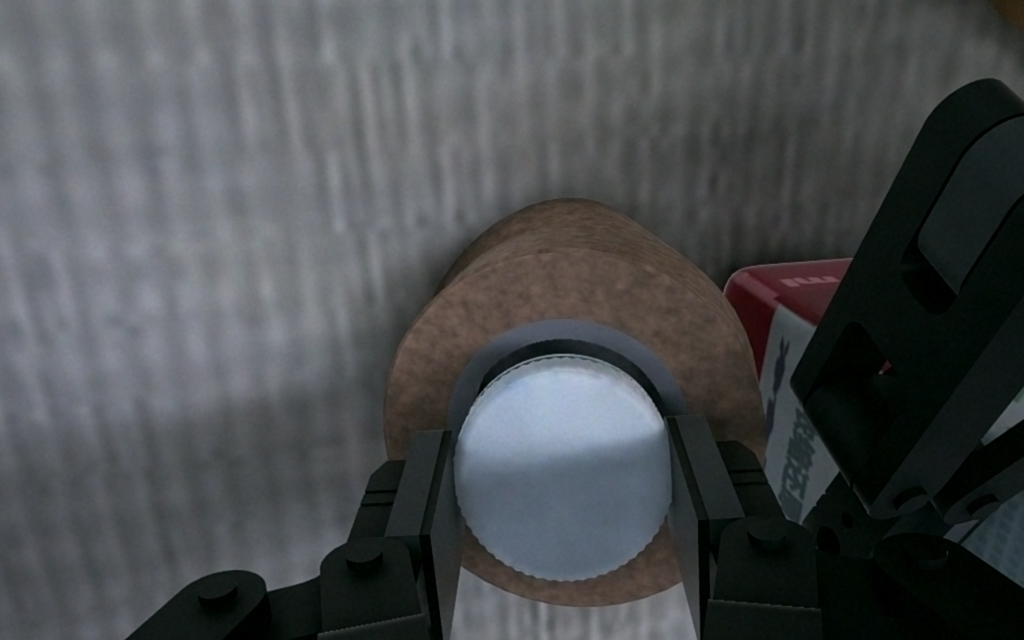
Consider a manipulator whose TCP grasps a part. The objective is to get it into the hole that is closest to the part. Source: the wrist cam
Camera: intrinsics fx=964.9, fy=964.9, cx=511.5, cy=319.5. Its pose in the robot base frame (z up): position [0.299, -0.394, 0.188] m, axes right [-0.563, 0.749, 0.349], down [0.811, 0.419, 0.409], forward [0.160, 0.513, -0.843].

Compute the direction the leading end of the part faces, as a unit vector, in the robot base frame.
[0.04, 0.50, -0.87]
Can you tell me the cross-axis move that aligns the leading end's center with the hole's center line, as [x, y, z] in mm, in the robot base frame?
[0.3, -0.3, -0.3]
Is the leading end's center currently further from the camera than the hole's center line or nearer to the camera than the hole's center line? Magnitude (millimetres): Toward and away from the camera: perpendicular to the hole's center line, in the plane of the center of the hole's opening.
nearer, 0.2 mm
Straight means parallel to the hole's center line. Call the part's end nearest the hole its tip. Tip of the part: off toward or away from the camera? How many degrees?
Away, 11°
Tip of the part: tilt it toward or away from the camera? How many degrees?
Toward, 11°
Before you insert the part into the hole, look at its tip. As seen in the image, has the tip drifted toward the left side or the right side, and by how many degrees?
The left side, 5 degrees
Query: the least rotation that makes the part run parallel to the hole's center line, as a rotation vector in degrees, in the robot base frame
[1, 10, 6]
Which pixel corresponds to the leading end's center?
[563, 456]
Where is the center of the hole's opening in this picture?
[567, 437]
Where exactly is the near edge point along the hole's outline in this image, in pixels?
[597, 343]
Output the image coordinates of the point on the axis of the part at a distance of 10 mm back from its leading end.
[564, 471]
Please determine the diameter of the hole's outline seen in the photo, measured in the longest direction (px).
207 px
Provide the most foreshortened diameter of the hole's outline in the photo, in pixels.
190 px
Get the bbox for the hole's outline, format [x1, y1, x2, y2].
[466, 339, 670, 531]
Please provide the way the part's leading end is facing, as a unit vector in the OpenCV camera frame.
[0.05, -0.12, 0.99]
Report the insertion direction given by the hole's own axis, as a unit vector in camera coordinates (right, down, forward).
[0.18, -0.27, 0.95]
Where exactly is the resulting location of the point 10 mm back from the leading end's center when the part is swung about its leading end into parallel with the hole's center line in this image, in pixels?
[556, 480]
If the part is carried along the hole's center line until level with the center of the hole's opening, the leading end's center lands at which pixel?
[570, 437]
